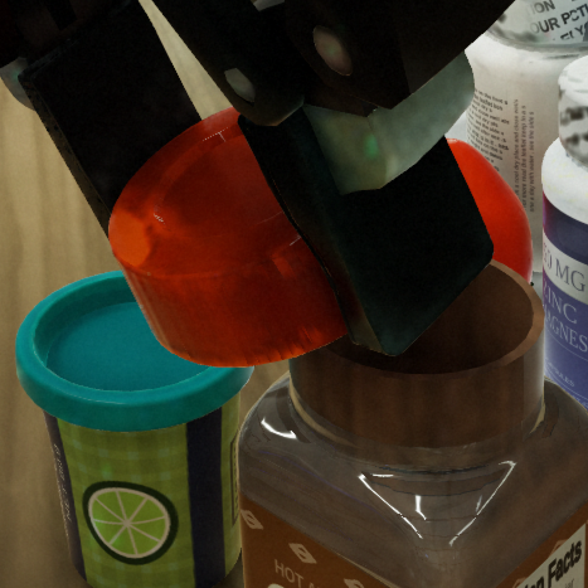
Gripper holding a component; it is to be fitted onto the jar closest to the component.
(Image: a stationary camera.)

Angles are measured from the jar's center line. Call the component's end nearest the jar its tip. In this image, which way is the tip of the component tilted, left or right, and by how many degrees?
Right, 20 degrees

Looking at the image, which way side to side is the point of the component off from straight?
Right

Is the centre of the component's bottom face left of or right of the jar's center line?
Left

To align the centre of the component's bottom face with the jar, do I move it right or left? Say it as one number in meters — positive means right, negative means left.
0.0173

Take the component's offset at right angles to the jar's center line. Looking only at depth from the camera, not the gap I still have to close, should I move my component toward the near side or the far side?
Toward the far side.

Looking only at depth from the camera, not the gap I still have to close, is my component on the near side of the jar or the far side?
It's on the near side.

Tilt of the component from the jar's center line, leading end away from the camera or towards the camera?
Away
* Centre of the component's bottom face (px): (288, 258)
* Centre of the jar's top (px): (412, 305)
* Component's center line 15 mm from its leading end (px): (244, 174)
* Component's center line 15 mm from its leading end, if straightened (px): (282, 163)
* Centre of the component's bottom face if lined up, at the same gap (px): (410, 226)
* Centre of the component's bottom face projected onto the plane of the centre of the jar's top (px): (292, 337)
